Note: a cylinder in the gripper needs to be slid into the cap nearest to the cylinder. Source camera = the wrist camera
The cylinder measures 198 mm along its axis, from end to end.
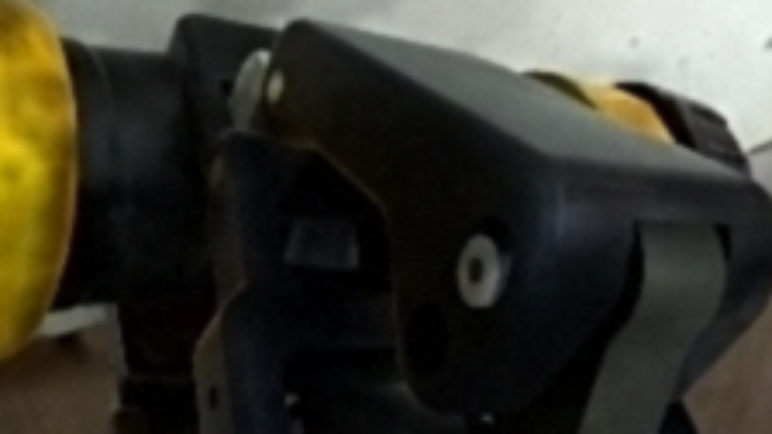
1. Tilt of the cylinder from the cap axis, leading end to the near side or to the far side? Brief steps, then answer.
Leading end at (603, 180)
50 mm back along its center line: (449, 178)
If it were straight, that would be at (443, 159)
The difference has a component of 6.9 px to the near side
At about 2.89 px/mm, that's 6.9 / 2.89 = 2.4 mm
Its back end leans asin(2.4 / 50) = 3° that way, so its leading end points to the far side
So: Far side
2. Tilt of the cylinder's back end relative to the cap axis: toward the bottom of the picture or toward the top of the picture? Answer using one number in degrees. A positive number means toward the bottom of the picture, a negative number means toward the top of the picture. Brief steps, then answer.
Leading end at (603, 180)
50 mm back along its center line: (449, 178)
If it were straight, that would be at (443, 159)
The difference has a component of 18.2 px toward the bottom of the picture
At about 4.71 px/mm, that's 18.2 / 4.71 = 3.9 mm
Its back end leans asin(3.9 / 50) = 4° that way, so its leading end points toward the top of the picture
So: +4
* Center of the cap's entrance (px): (618, 182)
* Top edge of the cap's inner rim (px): (629, 89)
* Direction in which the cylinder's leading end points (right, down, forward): [0.75, 0.06, 0.65]
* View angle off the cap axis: 42°
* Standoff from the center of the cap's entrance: 8.1 mm
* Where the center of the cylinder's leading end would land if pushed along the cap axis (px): (625, 183)
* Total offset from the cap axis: 2.4 mm
